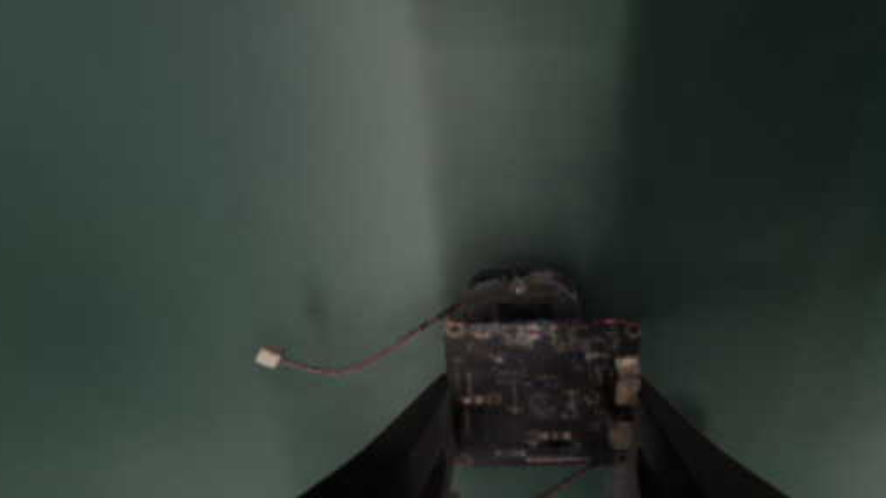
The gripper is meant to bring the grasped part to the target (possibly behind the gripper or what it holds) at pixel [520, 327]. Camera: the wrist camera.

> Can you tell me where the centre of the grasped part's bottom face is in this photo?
(541, 393)

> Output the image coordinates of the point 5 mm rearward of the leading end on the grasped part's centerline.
(541, 411)

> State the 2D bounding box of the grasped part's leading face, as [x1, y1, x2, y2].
[444, 316, 640, 459]

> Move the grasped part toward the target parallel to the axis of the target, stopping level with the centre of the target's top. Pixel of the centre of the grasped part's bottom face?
(541, 357)

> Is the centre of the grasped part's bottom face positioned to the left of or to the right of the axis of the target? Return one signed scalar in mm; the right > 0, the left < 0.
5

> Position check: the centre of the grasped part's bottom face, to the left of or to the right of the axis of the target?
right

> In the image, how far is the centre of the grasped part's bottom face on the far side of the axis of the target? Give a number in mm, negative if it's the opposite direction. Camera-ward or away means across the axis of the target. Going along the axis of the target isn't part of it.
8

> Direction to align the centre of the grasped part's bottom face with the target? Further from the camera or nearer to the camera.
nearer

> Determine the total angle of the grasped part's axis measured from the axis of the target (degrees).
1.2°
